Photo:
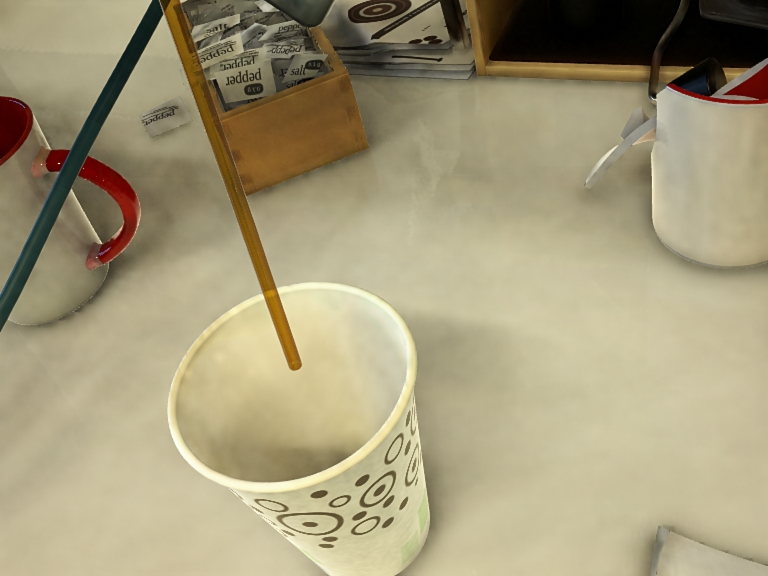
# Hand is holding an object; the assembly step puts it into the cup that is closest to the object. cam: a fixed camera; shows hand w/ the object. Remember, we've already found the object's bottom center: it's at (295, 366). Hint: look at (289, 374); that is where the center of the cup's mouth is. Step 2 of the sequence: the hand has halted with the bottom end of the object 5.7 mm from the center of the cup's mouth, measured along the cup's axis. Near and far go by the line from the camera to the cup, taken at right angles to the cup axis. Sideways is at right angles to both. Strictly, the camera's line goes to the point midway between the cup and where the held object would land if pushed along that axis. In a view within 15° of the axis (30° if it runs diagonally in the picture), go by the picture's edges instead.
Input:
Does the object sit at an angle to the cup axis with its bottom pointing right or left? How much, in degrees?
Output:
5° left
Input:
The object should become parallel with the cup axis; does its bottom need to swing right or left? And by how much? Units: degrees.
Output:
5° right
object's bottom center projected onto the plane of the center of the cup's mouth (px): (300, 376)
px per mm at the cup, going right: 2.9
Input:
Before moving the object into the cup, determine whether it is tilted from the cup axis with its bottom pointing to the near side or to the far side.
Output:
near side
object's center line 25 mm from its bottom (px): (277, 313)
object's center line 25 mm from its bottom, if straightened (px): (273, 320)
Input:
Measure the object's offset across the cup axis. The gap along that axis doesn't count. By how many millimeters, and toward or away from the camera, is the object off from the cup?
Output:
3.2 mm toward the camera.
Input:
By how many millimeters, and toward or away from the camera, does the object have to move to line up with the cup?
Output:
3.2 mm away from the camera.
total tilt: 7°
